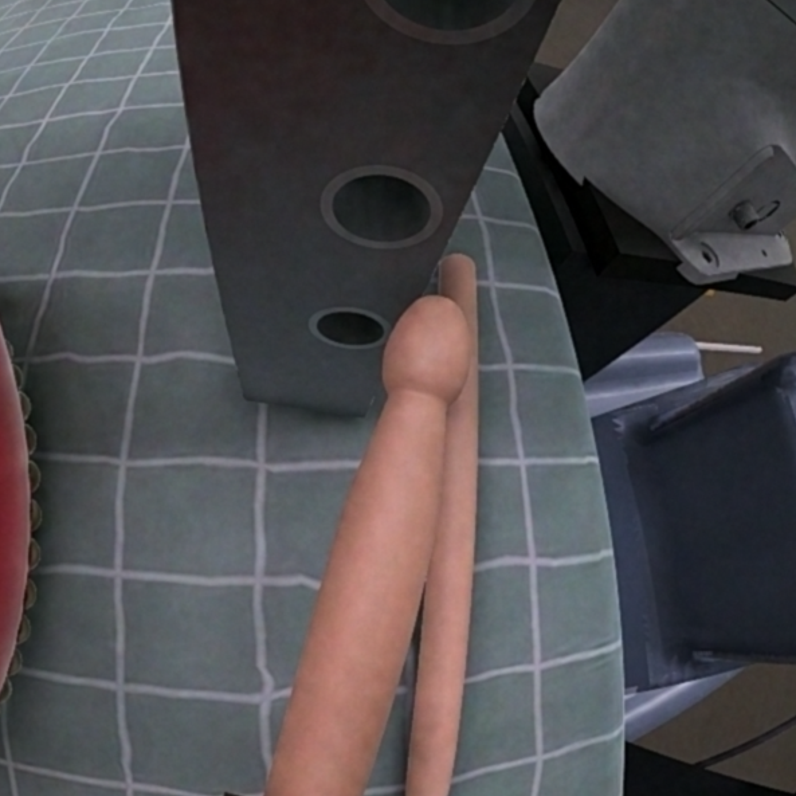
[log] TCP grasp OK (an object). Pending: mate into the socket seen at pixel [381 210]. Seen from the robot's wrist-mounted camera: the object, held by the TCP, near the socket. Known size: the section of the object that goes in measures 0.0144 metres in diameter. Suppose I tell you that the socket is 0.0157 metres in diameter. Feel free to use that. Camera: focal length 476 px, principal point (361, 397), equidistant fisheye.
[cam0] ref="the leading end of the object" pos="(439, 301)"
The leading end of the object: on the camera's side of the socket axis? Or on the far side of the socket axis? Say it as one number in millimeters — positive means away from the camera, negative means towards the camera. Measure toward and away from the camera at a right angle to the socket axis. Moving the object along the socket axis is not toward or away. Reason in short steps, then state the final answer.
Leading end at (439, 301), socket at (381, 210)
Gap along the axis ≈ 7.9 mm
Pushed straight in, it lands at (440, 265)
Its miss has a component of 51.2 px away from the camera
Scale that way ≈ 3.76 px/mm
Offset = 51.2 / 3.76 = 13.6 mm
Answer: 13.6
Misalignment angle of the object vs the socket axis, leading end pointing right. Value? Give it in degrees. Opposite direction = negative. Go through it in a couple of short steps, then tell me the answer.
Leading end at (439, 301)
50 mm back along its center line: (369, 597)
If it were straight, that would be at (422, 608)
The difference has a component of 54.0 px left
At about 6.89 px/mm, that's 54.0 / 6.89 = 7.8 mm
Its back end leans asin(7.8 / 50) = 9° that way, so its leading end points right
Answer: 9
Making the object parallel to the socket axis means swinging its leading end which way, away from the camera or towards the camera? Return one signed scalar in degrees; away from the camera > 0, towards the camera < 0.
4
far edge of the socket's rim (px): (382, 241)
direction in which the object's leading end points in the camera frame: [0.25, -0.93, 0.28]
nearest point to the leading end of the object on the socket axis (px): (377, 248)
